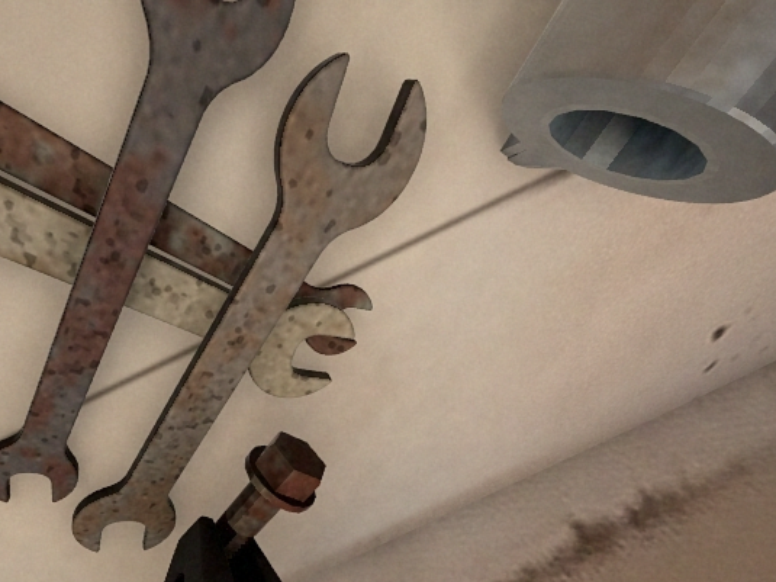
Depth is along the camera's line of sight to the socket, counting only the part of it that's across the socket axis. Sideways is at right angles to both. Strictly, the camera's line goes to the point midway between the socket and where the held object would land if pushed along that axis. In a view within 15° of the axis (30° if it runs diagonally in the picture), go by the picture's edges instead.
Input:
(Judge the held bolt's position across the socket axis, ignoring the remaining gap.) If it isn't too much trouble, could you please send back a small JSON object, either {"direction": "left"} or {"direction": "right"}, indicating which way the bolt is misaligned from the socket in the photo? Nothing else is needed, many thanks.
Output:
{"direction": "left"}
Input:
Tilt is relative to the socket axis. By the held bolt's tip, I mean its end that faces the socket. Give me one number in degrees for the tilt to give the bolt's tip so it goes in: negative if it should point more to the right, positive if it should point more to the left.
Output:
+8°
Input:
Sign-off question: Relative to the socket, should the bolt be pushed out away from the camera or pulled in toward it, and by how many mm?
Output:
Out away from the camera, 10 mm
